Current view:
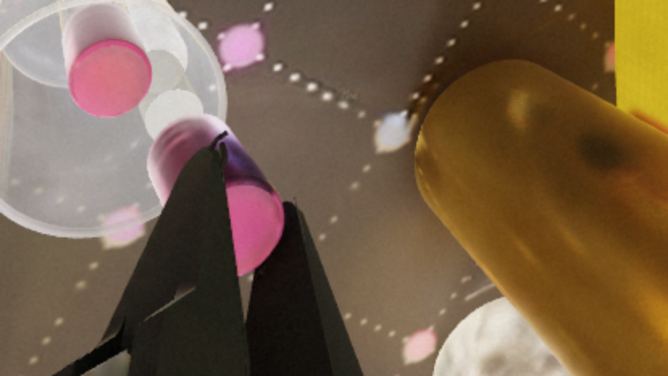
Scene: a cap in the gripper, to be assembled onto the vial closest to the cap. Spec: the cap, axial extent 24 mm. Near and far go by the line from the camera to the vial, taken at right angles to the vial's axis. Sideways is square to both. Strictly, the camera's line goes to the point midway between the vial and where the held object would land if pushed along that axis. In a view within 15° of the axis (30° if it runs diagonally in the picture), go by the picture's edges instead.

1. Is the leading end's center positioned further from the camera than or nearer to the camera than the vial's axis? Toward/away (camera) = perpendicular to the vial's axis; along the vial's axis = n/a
nearer
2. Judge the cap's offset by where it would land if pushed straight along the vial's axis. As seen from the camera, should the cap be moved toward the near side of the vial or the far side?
far
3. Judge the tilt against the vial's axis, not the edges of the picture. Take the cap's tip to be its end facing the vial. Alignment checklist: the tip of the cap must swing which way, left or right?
right
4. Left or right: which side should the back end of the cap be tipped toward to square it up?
Left
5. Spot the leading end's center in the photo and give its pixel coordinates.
(192, 156)
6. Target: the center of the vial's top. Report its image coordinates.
(174, 117)
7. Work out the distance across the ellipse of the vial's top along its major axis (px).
61 px
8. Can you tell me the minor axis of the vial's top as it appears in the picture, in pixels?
52 px
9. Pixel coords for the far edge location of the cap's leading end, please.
(208, 193)
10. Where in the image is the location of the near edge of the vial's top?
(163, 92)
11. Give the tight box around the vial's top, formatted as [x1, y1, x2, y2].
[145, 89, 203, 144]
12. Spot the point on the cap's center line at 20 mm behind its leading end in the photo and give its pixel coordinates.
(228, 217)
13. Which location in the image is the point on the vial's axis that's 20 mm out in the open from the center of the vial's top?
(197, 169)
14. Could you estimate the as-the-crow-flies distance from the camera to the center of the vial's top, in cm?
15.5 cm
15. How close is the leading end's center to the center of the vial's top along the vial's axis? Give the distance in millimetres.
18.8 mm
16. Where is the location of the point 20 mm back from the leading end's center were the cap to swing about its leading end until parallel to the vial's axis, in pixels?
(222, 224)
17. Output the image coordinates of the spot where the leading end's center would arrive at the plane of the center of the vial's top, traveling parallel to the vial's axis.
(171, 108)
